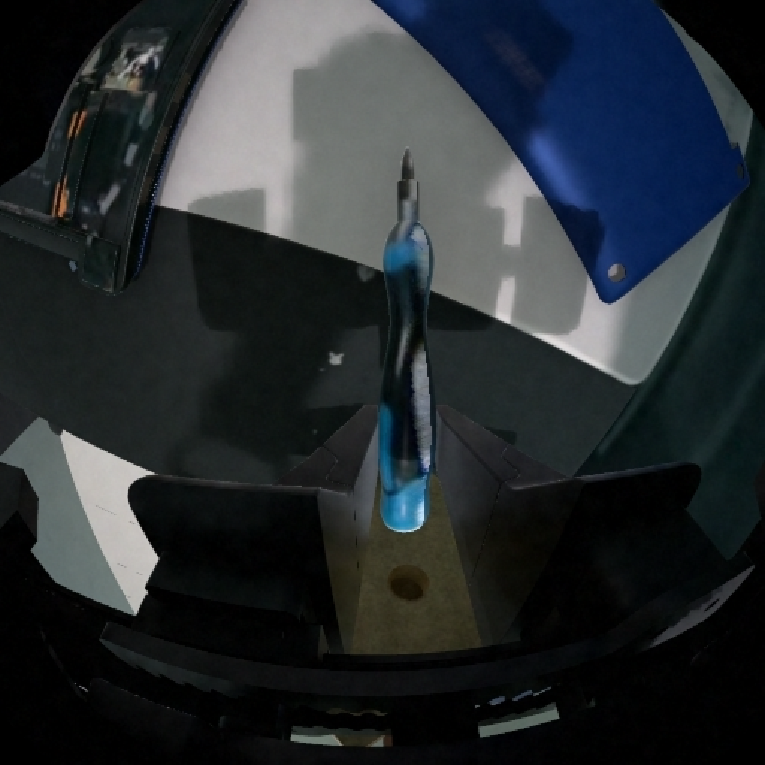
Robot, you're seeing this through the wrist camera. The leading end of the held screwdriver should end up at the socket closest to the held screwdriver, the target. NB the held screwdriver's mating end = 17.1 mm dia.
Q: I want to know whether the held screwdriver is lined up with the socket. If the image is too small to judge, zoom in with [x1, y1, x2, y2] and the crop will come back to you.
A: [210, 290, 550, 630]
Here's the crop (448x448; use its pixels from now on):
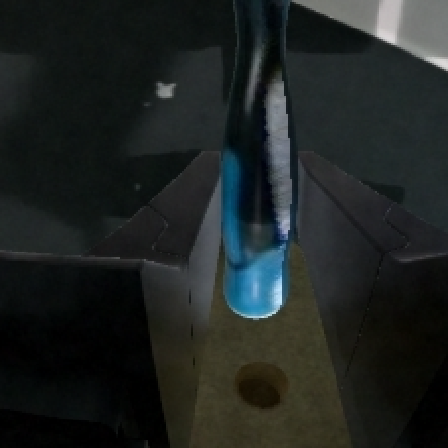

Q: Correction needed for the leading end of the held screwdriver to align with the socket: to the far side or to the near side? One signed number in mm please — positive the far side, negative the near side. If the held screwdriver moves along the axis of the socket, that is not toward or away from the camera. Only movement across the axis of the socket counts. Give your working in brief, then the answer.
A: Leading end at [255, 305], socket at [261, 384]
Gap along the axis ≈ 34.3 mm
Pushed straight in, it lands at [238, 366]
Its miss has a component of 10.4 px to the far side
Scale that way ≈ 2.6 px/mm
Offset = 10.4 / 2.6 = 4.0 mm
So: -4.0

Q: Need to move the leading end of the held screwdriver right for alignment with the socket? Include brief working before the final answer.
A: Leading end at [255, 305], socket at [261, 384]
Gap along the axis ≈ 34.3 mm
Pushed straight in, it lands at [238, 366]
Its miss has a component of 27.2 px left
Scale that way ≈ 3.12 px/mm
Offset = 27.2 / 3.12 = 8.7 mm
So: yes

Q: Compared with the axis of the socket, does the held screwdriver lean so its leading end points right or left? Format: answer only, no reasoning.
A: right

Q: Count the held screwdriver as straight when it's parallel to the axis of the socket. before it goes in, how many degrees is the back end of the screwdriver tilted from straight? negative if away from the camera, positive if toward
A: -11°
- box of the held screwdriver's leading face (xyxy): [228, 289, 281, 322]
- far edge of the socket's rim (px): [268, 362]
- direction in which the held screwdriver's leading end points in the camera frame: [0.00, 0.96, 0.28]
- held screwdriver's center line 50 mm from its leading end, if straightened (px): [292, 153]
